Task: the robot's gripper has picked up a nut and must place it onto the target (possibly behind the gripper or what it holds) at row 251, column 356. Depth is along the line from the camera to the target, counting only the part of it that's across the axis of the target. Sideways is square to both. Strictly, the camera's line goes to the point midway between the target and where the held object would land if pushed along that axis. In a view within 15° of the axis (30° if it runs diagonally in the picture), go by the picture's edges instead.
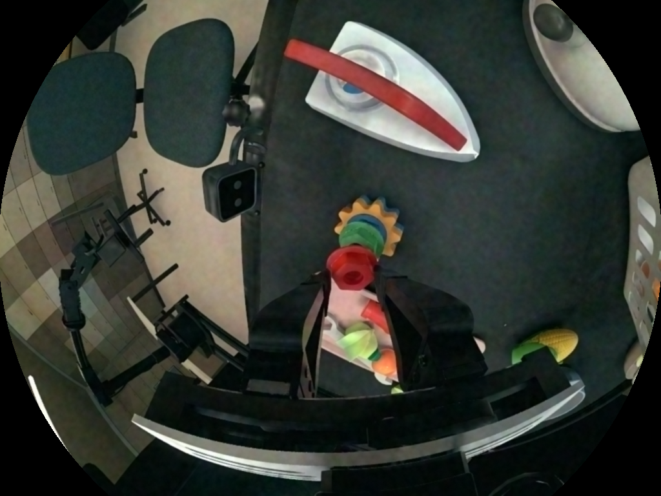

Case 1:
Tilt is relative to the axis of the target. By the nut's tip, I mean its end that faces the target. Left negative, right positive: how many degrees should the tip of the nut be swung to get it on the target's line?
24°

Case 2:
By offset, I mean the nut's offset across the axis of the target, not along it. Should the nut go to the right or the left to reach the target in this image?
The left

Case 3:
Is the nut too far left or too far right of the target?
right

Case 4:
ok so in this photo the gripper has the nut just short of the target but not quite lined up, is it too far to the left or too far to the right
too far to the right

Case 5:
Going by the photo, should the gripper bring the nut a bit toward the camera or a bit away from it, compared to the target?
A bit toward the camera, 4.3 mm.
